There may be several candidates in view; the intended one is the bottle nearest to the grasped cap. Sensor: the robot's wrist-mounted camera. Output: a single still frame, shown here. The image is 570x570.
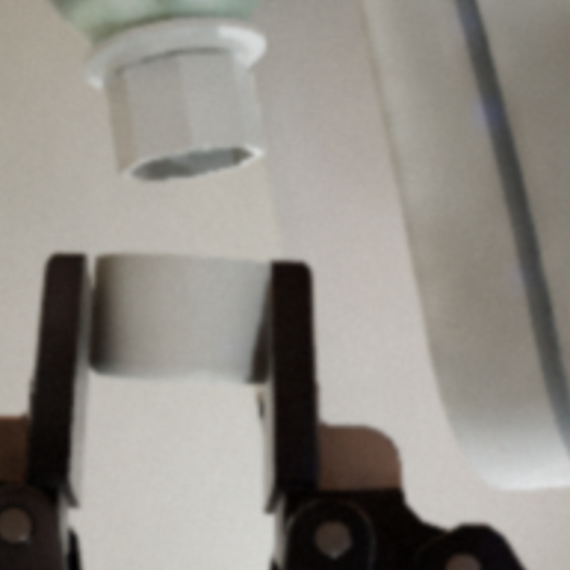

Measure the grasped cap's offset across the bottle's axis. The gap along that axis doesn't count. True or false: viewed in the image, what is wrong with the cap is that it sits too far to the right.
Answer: False
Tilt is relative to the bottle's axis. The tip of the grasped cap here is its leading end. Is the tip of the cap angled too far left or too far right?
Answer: Too far right
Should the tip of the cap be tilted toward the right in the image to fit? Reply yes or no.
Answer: no
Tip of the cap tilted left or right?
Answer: Right
